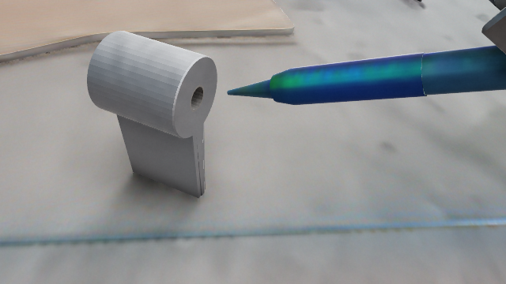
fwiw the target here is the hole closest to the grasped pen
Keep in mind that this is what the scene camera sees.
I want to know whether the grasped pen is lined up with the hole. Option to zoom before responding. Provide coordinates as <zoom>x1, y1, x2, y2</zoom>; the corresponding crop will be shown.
<zoom>170, 0, 330, 160</zoom>
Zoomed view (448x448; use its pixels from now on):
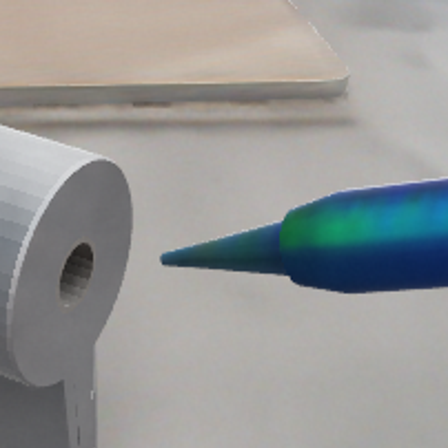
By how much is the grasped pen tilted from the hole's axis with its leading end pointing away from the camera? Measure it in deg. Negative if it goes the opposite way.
16
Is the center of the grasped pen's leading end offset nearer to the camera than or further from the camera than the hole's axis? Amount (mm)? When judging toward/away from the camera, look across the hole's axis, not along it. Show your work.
Leading end at (163, 259), hole at (76, 274)
Gap along the axis ≈ 12.2 mm
Pushed straight in, it lands at (76, 231)
Its miss has a component of 13.7 px nearer to the camera
Scale that way ≈ 3.44 px/mm
Offset = 13.7 / 3.44 = 4.0 mm
=> nearer, 4.0 mm
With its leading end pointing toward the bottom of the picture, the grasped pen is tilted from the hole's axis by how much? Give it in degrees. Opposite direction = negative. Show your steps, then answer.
Leading end at (163, 259)
30 mm back along its center line: (393, 237)
If it were straight, that would be at (399, 334)
The difference has a component of 86.7 px toward the top of the picture
At about 9.07 px/mm, that's 86.7 / 9.07 = 9.6 mm
Its rear end leans asin(9.6 / 30) = 19° that way, so its leading end points toward the bottom of the picture
=> 19
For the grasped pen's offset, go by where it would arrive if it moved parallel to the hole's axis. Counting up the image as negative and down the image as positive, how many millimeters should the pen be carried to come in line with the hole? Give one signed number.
+5.2 mm
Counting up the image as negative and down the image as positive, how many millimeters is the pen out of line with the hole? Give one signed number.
-5.2 mm
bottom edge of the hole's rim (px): (66, 306)
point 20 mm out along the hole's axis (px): (219, 322)
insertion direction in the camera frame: [-0.91, -0.32, 0.28]
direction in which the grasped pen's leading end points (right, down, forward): [-0.85, 0.02, 0.53]
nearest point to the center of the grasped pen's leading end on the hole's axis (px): (161, 303)
